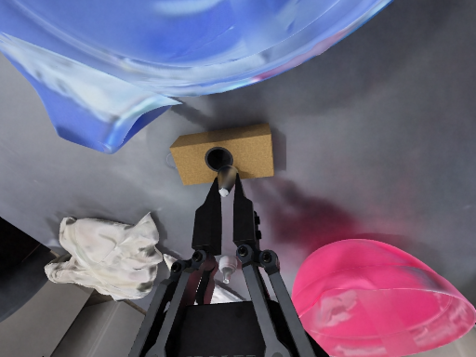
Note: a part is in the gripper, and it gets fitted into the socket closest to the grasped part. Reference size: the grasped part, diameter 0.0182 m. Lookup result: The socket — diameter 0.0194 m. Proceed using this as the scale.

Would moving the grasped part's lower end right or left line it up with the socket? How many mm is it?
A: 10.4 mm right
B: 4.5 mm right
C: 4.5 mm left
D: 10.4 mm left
D
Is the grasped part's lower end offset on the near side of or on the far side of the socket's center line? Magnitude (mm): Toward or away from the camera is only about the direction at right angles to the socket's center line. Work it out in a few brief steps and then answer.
Leading end at (228, 174), socket at (219, 159)
Gap along the axis ≈ 2.4 mm
Pushed straight in, it lands at (228, 173)
Its miss has a component of 10.4 px to the far side
Scale that way ≈ 1.02 px/mm
Offset = 10.4 / 1.02 = 10.2 mm
Answer: Far side, 10.2 mm
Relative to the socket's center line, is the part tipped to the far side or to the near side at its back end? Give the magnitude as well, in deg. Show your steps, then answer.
Leading end at (228, 174)
30 mm back along its center line: (223, 193)
If it were straight, that would be at (224, 196)
The difference has a component of 2.7 px to the near side
At about 1.1 px/mm, that's 2.7 / 1.1 = 2.5 mm
Its back end leans asin(2.5 / 30) = 5° that way, so its leading end points to the far side
Answer: Near side, 5°
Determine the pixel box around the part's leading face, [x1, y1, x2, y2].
[217, 164, 238, 183]
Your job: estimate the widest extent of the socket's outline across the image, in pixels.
24 px
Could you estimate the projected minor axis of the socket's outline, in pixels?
21 px
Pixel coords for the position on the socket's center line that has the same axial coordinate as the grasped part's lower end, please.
(218, 161)
